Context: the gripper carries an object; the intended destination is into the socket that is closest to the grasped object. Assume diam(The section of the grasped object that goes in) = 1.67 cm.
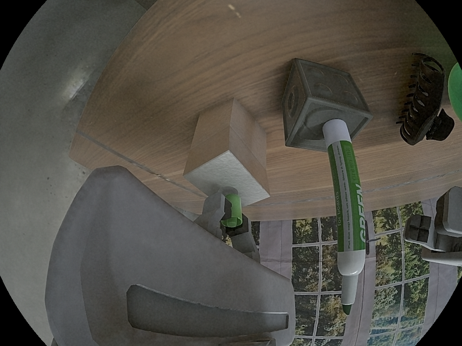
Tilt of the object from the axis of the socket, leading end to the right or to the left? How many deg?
0°

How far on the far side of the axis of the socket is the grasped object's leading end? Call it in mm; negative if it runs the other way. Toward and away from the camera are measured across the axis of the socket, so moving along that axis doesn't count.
+4.5

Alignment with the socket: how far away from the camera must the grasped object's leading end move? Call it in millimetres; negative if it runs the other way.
-4.5
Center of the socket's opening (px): (227, 192)
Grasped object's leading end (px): (231, 199)
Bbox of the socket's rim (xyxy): [217, 186, 238, 198]
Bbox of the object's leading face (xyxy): [223, 193, 240, 204]
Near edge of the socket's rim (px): (227, 186)
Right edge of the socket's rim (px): (238, 193)
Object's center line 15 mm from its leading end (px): (231, 212)
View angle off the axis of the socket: 52°
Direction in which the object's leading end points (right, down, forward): [0.01, -0.67, 0.74]
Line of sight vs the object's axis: 51°
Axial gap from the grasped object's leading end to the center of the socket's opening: 3.8 mm
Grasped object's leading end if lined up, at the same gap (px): (227, 196)
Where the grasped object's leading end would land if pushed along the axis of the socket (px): (231, 195)
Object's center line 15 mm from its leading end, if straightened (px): (231, 213)
